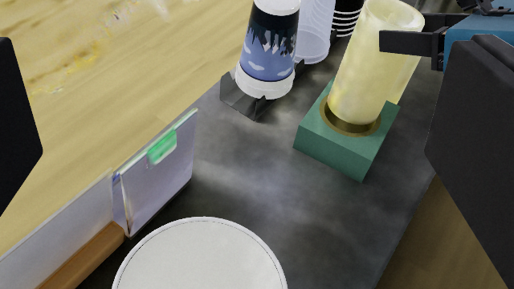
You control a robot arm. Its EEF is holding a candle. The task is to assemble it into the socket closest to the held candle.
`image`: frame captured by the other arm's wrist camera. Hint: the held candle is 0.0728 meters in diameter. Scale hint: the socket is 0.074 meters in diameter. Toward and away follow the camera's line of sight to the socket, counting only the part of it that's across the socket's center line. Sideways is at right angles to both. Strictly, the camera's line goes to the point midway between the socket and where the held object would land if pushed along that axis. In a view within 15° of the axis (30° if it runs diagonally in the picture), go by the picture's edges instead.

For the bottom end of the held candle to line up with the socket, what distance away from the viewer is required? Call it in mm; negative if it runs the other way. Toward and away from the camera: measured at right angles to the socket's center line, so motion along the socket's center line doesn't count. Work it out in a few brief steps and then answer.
Lower end at (352, 107), socket at (350, 113)
Gap along the axis ≈ 12.6 mm
Pushed straight in, it lands at (349, 113)
Its miss has a component of 0.7 px toward the viewer
Scale that way ≈ 0.5 px/mm
Offset = 0.7 / 0.5 = 1.4 mm
=> +1.4
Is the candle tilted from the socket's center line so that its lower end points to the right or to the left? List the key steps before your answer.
Lower end at (352, 107)
50 mm back along its center line: (365, 78)
If it were straight, that would be at (363, 81)
The difference has a component of 1.1 px to the right
At about 0.78 px/mm, that's 1.1 / 0.78 = 1.4 mm
Its top leans asin(1.4 / 50) = 2° that way, so its lower end points to the left
=> left
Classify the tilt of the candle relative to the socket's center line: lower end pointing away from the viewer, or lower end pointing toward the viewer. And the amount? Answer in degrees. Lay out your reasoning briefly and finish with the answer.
If it were straight, the candle would be seen about 47° from end-on
It's seen about 55° from end-on
Its top leans 55 - 47 = 8° away from the viewer, so its lower end points toward the viewer
=> 8° toward
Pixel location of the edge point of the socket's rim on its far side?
(356, 96)
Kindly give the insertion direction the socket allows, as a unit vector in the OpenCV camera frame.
[-0.11, 0.62, 0.77]
